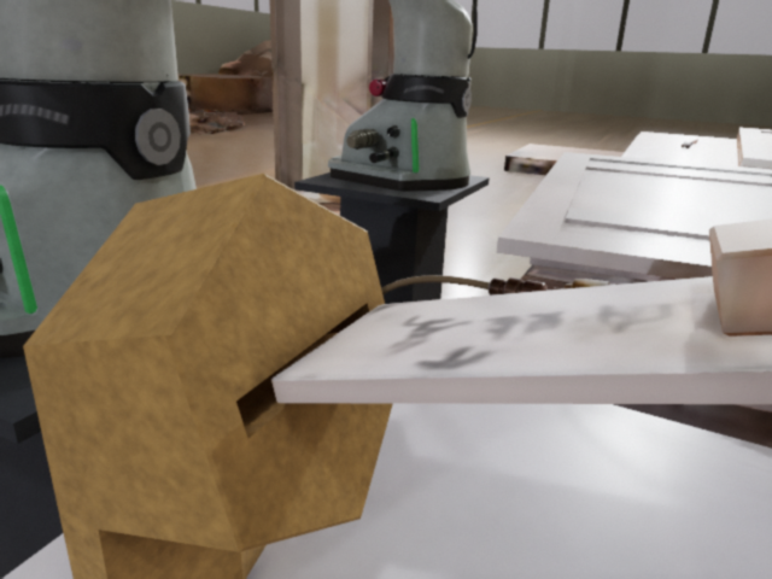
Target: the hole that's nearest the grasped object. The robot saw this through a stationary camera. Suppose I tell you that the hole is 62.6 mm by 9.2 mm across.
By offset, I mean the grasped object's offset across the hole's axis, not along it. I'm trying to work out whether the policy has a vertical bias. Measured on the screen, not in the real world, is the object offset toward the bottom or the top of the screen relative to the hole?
Top

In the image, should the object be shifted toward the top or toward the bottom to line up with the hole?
Toward the bottom

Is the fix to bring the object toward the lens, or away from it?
Toward the lens, 3.8 mm.

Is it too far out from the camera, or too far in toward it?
Too far out from the camera, 3.8 mm.

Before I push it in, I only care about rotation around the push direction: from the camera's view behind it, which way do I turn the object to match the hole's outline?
Counterclockwise
